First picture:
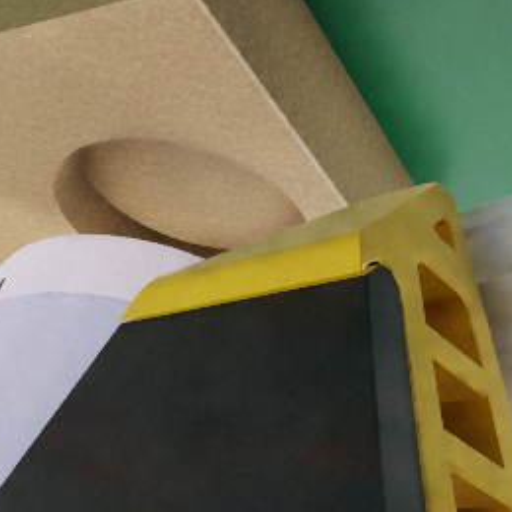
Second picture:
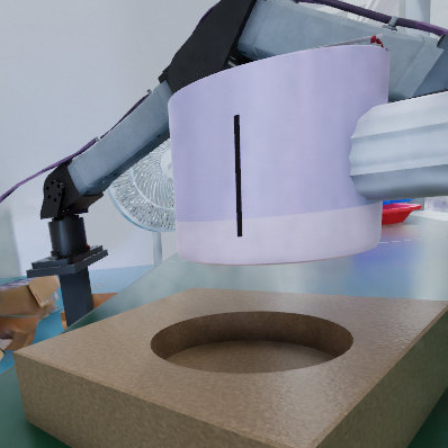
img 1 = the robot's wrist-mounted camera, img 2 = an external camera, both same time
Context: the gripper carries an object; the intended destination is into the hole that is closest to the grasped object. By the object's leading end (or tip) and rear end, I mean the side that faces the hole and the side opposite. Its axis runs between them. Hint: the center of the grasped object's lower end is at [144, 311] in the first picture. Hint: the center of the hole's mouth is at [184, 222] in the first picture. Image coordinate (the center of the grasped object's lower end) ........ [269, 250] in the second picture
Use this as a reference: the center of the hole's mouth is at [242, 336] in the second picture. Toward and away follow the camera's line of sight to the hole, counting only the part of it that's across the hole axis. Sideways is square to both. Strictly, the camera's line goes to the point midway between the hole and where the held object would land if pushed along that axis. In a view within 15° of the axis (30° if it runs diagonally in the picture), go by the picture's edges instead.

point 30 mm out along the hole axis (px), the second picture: [237, 256]
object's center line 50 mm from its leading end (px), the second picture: [267, 98]
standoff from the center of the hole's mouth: 30.8 mm
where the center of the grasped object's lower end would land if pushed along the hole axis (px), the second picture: [273, 332]
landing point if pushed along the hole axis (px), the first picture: [191, 200]

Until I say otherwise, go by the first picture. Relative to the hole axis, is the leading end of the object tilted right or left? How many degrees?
left, 1°

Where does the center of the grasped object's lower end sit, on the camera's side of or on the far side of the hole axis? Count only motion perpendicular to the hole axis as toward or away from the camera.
camera's side

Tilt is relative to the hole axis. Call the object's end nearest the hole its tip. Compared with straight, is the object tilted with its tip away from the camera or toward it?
It's tilted with its tip away from the camera.
